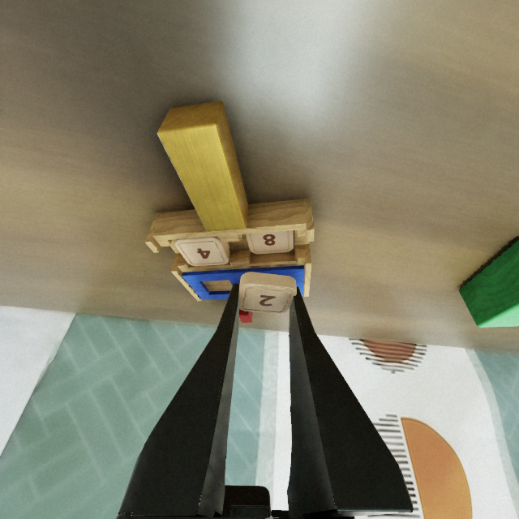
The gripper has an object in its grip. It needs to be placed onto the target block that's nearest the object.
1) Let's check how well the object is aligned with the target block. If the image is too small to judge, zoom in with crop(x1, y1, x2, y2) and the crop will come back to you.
crop(190, 200, 320, 330)
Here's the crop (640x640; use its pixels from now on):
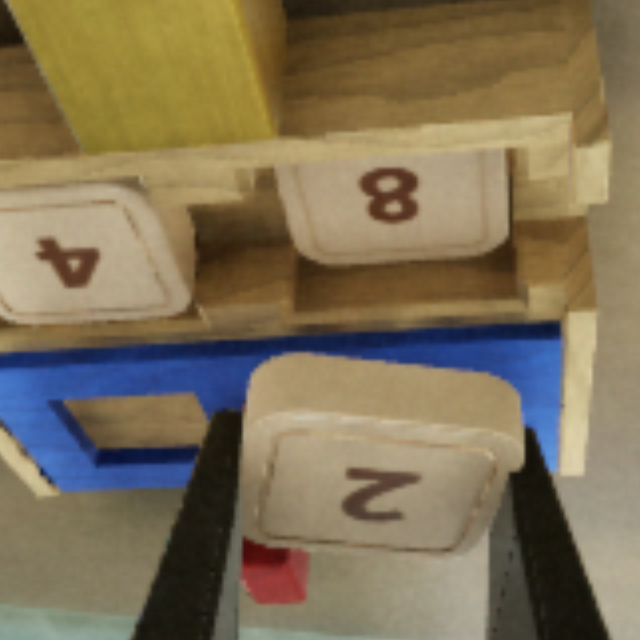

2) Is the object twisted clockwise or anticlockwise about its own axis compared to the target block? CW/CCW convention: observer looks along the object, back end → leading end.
clockwise

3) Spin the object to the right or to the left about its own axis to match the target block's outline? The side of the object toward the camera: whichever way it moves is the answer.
left

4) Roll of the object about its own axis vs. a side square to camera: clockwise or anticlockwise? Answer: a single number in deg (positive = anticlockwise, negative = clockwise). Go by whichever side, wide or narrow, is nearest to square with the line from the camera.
-10

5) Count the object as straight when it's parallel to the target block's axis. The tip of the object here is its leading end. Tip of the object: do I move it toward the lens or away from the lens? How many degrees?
Toward the lens, 5°

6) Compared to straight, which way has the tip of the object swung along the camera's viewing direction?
Away from the camera

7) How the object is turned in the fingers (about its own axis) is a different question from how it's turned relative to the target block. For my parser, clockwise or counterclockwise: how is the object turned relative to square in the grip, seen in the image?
clockwise

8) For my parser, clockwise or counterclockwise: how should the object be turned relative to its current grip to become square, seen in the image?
counterclockwise
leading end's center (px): (371, 434)
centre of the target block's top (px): (392, 197)
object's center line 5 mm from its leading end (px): (371, 475)
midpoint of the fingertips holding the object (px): (370, 497)
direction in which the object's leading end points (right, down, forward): [0.02, -0.77, 0.63]
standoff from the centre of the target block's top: 31.7 mm
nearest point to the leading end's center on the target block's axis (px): (394, 428)
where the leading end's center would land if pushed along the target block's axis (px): (373, 205)
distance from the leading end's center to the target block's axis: 2.9 mm
